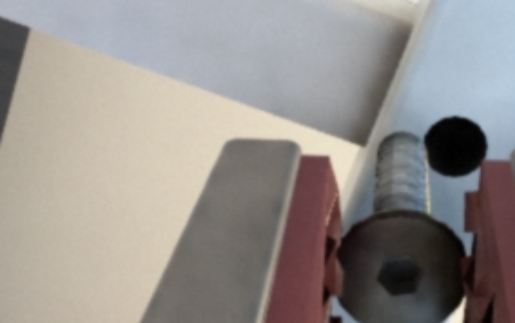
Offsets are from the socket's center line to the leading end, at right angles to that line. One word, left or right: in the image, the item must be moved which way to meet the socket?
right
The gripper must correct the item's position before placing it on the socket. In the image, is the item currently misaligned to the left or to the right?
To the left
